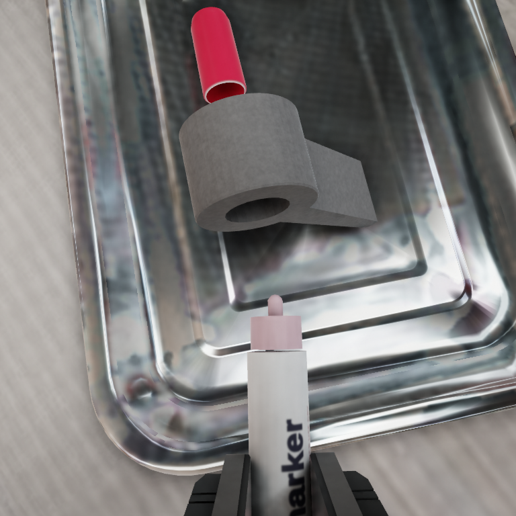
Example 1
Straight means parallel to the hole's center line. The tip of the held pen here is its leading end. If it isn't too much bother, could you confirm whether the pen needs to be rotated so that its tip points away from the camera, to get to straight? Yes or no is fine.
Yes

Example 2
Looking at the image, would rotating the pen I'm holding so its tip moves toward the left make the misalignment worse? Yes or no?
No

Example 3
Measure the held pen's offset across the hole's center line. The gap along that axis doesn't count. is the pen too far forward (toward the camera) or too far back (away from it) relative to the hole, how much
too far forward, 3 mm
